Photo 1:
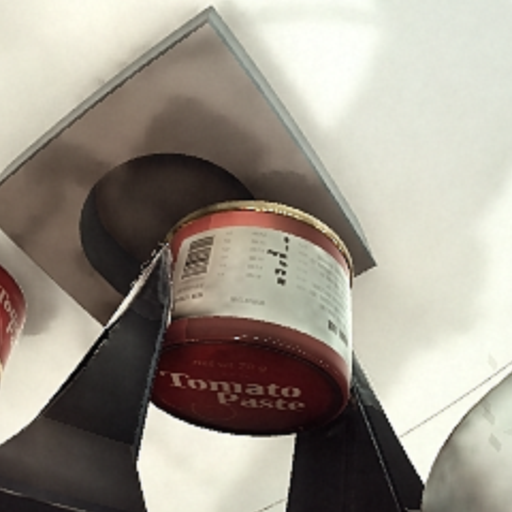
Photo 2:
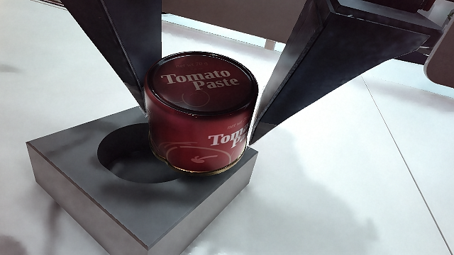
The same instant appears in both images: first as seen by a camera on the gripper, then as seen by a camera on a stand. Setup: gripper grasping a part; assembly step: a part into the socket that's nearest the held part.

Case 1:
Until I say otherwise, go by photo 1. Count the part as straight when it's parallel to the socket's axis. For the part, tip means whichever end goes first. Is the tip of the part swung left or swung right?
It's swung right.
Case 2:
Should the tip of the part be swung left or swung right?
It should be swung left.
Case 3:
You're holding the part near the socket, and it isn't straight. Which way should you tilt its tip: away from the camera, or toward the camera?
away
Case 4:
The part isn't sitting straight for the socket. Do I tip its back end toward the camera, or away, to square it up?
Toward
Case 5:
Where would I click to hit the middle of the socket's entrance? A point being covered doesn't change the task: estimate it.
[171, 239]
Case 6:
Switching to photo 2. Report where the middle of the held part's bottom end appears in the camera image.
[198, 136]
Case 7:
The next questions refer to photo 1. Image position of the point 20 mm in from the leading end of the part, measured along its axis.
[247, 331]
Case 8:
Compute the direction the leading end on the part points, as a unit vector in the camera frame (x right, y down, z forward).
[0.17, -0.71, 0.68]
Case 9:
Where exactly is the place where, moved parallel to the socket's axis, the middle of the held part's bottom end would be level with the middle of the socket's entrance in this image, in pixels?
[254, 252]
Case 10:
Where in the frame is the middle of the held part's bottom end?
[255, 272]
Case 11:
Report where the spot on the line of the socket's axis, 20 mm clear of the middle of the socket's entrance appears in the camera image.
[164, 282]
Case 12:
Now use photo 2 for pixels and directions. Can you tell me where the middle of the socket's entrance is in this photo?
[152, 148]
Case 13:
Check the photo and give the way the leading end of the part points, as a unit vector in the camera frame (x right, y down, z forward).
[-0.13, 0.70, 0.70]
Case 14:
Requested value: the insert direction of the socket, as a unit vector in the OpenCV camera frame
[-0.19, 0.85, 0.50]
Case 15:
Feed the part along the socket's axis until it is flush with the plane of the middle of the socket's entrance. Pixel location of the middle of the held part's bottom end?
[196, 150]
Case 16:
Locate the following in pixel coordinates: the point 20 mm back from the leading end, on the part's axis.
[200, 109]
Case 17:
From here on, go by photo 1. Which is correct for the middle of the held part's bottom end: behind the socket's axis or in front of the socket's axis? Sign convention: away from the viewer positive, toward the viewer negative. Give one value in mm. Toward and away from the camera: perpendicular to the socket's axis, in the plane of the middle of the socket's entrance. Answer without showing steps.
3.3
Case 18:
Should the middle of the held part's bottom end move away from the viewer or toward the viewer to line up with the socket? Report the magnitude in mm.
3.3 mm toward
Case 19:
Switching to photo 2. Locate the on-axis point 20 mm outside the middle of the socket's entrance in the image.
[154, 117]
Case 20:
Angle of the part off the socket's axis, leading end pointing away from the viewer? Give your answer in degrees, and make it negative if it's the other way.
14
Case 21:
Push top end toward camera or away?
away
